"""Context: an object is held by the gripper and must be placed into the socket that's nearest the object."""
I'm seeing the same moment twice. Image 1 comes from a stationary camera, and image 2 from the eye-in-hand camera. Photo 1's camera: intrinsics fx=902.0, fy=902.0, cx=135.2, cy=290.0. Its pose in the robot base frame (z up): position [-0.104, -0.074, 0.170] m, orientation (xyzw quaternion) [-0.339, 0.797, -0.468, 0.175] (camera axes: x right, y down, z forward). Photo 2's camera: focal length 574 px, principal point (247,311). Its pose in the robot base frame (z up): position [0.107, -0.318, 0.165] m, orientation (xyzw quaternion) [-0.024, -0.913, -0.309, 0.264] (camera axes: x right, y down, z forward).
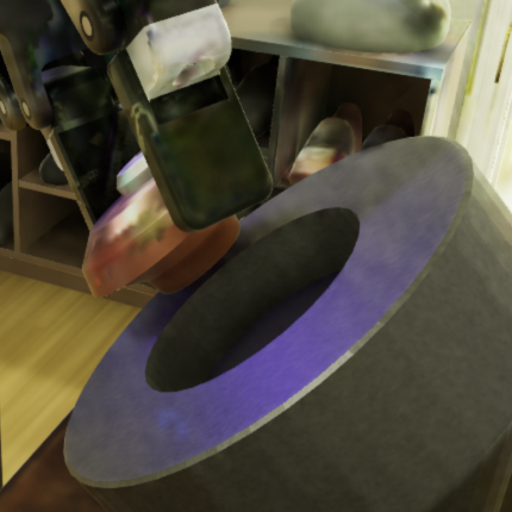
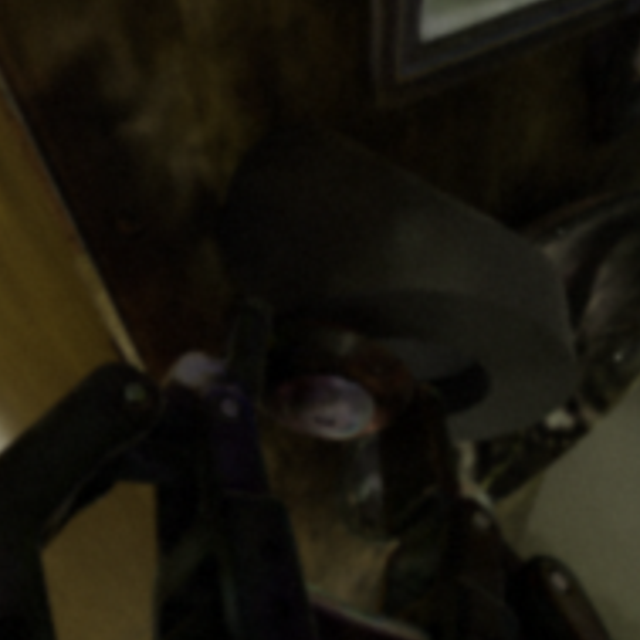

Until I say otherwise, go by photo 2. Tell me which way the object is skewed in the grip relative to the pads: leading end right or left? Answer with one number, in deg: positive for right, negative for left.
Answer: -2

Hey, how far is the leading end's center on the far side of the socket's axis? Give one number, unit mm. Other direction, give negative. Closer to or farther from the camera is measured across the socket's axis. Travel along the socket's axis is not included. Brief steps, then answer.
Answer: Photo 2: leading end at (329,342), socket at (400,383)
Photo 1: leading end at (203,260), socket at (246,296)
Let g be the gap along the axis, d the offset away from photo 2's camera, and s the offset to the right in photo 2
s ≈ -21.6 mm
In photo 2 it looks -10.2 mm out along the axis: 0.88 g + 0.47 d + 0.03 s = -10.2
In photo 1 it looks 12.7 mm out along the axis: 0.94 g - 0.26 d - 0.2 s = 12.7
Solving: g = 2.2 mm, d = -24.4 mm
So: -24.4

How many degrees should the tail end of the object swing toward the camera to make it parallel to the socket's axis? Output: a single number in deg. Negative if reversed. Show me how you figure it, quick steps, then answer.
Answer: If it were straight, the object would be seen about 59° from end-on
It's seen about 57° from end-on
Its tail end leans 59 - 57 = 2° toward the camera, so its leading end points away from the camera
So: -2

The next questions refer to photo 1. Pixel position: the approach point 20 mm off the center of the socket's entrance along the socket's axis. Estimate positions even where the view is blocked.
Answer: (183,220)

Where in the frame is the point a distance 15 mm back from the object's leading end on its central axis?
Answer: (160,213)

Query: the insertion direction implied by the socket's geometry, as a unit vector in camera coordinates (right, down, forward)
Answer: [0.64, 0.73, 0.25]

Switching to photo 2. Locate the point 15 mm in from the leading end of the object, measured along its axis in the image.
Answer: (320,388)

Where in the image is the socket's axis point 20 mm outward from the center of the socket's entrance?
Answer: (398,443)

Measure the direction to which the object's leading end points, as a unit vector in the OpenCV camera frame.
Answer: [0.23, -0.80, 0.56]

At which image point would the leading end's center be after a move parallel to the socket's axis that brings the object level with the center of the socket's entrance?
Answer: (330,336)

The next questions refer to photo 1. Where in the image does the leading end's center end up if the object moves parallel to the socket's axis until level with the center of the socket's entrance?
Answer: (208,267)

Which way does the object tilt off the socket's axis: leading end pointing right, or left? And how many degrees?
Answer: 1° right
